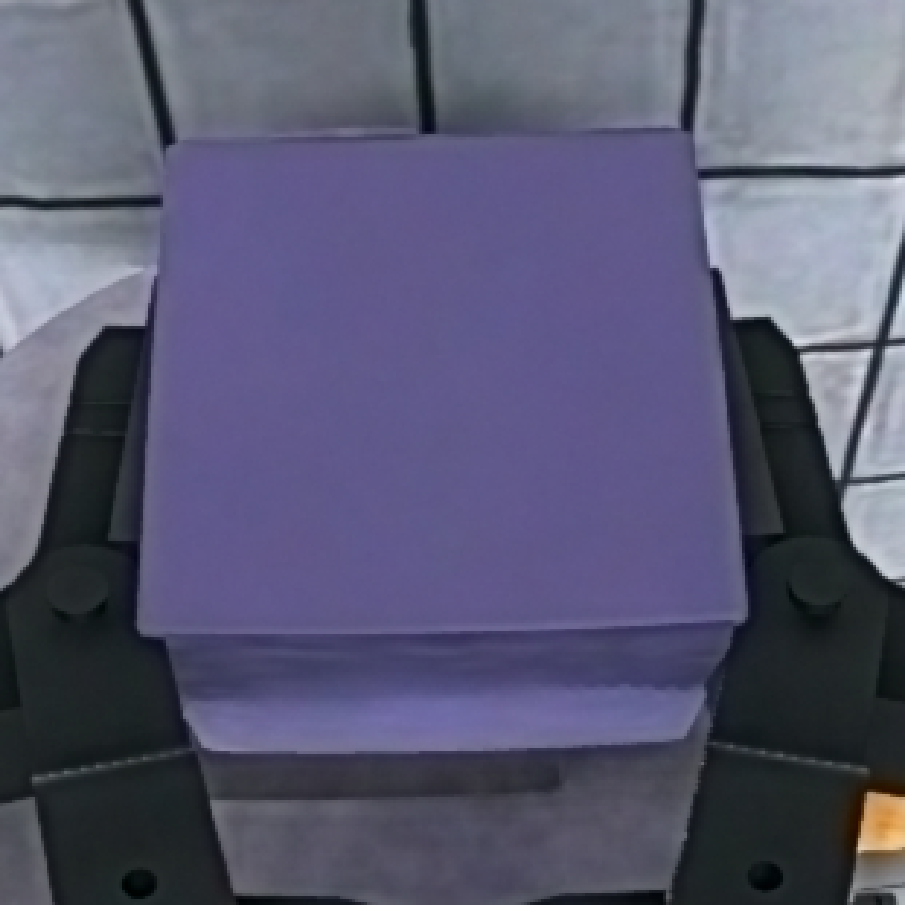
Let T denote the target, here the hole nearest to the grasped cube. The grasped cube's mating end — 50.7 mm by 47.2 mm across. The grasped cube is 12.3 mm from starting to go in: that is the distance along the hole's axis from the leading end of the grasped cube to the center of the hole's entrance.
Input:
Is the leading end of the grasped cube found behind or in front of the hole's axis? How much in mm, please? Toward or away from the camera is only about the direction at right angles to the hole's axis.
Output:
In front, 1.9 mm

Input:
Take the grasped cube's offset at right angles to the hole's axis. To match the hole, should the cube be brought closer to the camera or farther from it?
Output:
Farther

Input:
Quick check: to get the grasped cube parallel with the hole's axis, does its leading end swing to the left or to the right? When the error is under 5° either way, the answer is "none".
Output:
none

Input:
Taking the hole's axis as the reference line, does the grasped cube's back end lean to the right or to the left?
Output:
Right

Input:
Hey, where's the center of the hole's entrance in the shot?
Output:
(326, 602)

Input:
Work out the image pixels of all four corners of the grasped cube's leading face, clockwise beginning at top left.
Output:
(217, 359), (654, 348), (685, 742), (199, 753)

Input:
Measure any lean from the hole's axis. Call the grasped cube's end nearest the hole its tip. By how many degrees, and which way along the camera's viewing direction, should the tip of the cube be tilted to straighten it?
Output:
10° toward the camera

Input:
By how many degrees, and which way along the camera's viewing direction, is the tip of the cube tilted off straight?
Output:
10° away from the camera

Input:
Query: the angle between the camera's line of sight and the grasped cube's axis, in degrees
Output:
19°

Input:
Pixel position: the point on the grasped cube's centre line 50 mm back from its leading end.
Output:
(449, 358)

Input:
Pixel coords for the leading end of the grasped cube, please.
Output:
(440, 547)

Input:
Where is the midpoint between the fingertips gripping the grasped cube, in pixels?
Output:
(438, 369)

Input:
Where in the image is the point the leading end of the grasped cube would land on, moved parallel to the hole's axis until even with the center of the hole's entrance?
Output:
(445, 597)

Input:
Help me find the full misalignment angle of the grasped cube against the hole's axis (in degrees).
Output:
11°

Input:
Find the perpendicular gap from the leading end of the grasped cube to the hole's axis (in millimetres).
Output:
13.7 mm
